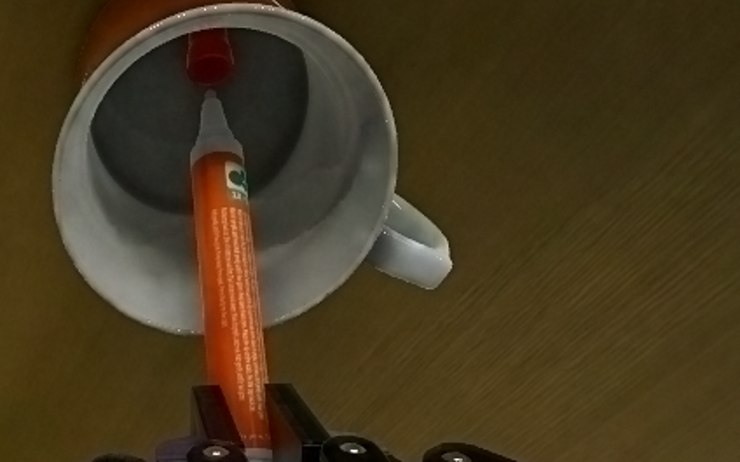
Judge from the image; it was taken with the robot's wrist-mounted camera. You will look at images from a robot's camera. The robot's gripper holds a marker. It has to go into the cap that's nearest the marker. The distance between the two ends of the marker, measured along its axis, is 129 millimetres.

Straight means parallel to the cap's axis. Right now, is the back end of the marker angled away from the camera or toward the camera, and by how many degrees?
Toward the camera, 10 degrees
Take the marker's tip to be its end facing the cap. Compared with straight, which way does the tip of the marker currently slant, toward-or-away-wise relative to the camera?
Away from the camera
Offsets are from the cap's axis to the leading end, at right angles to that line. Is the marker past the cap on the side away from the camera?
Yes
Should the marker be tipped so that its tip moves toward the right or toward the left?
Its tip should move toward the right.
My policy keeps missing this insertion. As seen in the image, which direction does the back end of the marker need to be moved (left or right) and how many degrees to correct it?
Left, 2 degrees
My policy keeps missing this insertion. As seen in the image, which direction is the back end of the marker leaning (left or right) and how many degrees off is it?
Right, 2 degrees
